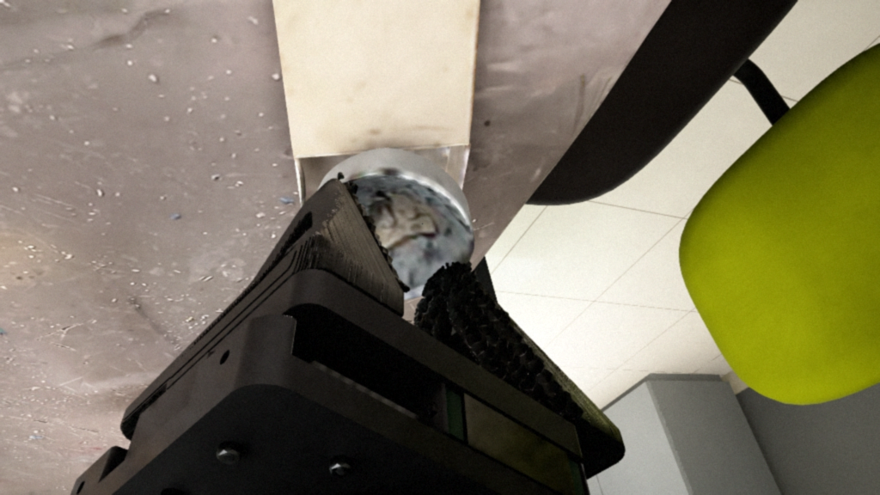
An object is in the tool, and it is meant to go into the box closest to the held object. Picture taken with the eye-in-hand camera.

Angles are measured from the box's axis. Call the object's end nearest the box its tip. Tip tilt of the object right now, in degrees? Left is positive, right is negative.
-12°
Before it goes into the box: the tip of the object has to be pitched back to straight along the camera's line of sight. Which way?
Toward the lens
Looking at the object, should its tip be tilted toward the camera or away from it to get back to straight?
toward
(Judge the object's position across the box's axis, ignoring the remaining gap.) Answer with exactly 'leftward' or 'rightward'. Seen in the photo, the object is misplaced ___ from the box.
rightward
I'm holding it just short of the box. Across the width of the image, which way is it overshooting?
To the right.
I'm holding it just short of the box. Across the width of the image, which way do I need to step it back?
To the left.
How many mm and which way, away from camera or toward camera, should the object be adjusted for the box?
8.5 mm away from the camera.
